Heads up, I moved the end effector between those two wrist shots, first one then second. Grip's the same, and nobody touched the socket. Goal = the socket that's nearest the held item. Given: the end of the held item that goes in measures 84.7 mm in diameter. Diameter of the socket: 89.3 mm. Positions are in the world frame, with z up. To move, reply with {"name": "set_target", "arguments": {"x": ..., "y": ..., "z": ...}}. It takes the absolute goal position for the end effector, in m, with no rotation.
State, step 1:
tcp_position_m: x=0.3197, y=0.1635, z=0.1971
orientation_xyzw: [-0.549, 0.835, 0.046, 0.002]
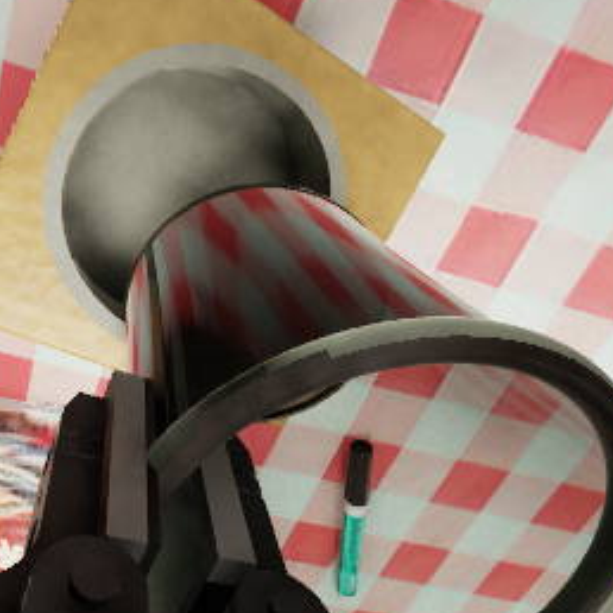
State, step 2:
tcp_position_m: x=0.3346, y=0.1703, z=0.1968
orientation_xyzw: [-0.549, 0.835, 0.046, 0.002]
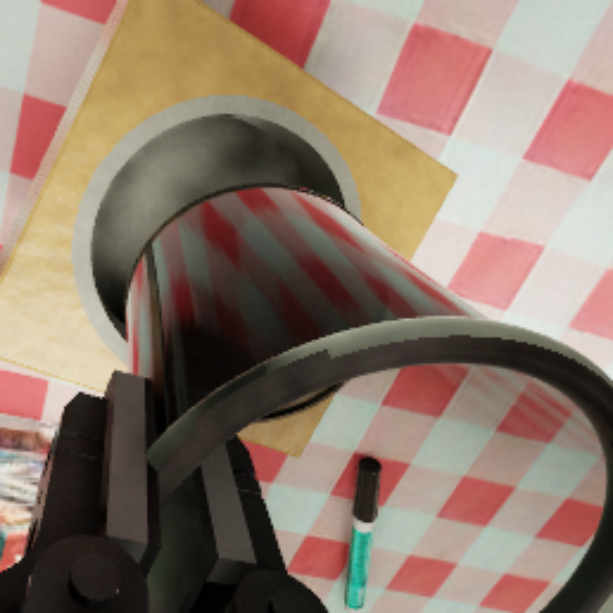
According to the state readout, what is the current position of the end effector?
x=0.3346, y=0.1703, z=0.1968
